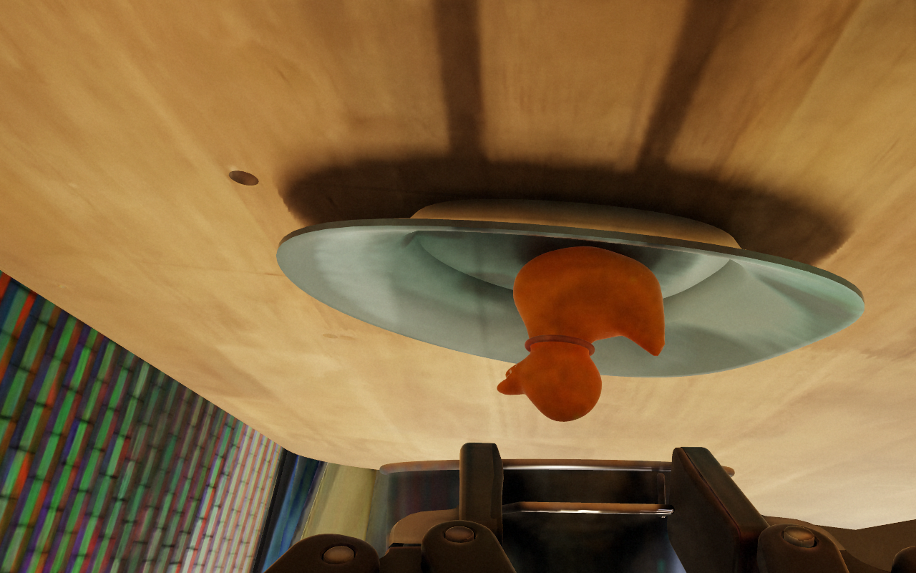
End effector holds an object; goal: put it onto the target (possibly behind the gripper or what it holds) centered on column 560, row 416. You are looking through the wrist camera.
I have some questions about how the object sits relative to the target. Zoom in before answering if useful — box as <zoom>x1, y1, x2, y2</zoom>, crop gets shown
<zoom>260, 23, 810, 573</zoom>
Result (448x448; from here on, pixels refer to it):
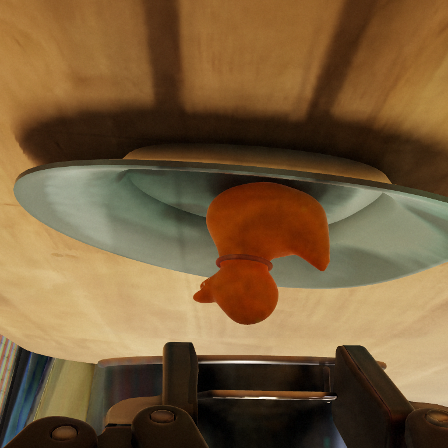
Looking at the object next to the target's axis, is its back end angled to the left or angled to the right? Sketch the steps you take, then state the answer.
Leading end at [238, 362]
20 mm back along its center line: [239, 424]
If it were straight, that would be at [232, 423]
The difference has a component of 6.6 px to the right
At about 3.05 px/mm, that's 6.6 / 3.05 = 2.2 mm
Its back end leans asin(2.2 / 20) = 6° that way, so its leading end points to the left
Final answer: Right
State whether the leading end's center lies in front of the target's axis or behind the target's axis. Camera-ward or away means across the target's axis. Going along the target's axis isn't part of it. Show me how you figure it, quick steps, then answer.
Leading end at [238, 362], target at [245, 320]
Gap along the axis ≈ 18.0 mm
Pushed straight on, it lands at [242, 310]
Its miss has a component of 9.5 px toward the viewer
Scale that way ≈ 0.61 px/mm
Offset = 9.5 / 0.61 = 15.6 mm
Final answer: In front
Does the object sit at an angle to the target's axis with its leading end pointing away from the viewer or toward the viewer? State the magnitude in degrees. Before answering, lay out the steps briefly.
If it were straight, the object would be seen about 81° from end-on
It's seen about 87° from end-on
Its back end leans 87 - 81 = 6° away from the viewer, so its leading end points toward the viewer
Final answer: 6° toward
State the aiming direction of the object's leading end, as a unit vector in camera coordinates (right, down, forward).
[0.01, -0.96, 0.28]
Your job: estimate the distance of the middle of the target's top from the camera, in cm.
24.1 cm
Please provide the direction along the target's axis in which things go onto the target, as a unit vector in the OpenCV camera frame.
[0.13, -0.93, 0.36]
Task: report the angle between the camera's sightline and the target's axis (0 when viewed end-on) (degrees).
78
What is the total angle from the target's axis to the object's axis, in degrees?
8
